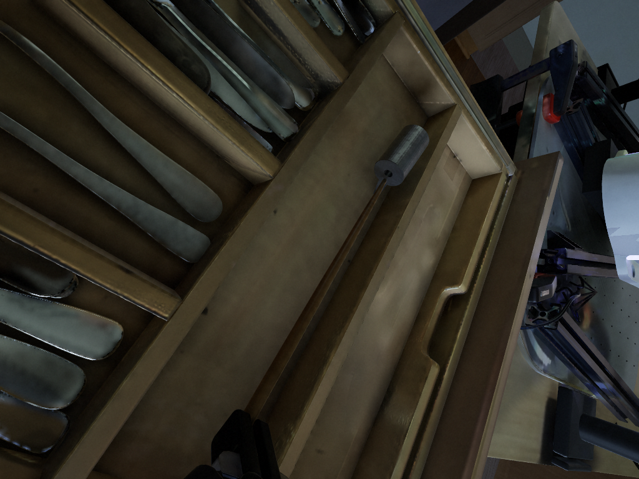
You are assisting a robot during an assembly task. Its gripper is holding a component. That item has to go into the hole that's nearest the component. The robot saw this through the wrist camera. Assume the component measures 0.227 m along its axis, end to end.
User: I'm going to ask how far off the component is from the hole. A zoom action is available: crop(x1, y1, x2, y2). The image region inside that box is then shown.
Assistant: crop(320, 120, 420, 220)
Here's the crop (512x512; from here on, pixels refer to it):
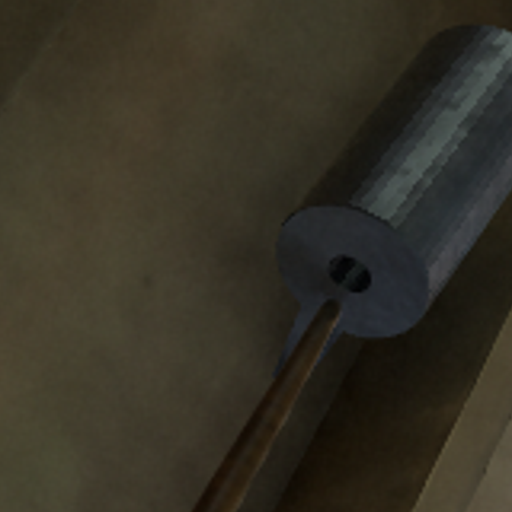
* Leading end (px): (334, 303)

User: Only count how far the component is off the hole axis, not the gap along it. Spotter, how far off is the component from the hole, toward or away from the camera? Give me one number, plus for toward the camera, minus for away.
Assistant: -4 mm

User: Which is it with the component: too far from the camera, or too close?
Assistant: Too far from the camera, 4 mm.
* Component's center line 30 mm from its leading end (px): (255, 441)
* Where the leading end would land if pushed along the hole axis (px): (343, 290)
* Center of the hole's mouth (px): (349, 274)

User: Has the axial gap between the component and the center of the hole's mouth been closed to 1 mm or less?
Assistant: No
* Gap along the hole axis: 3 mm
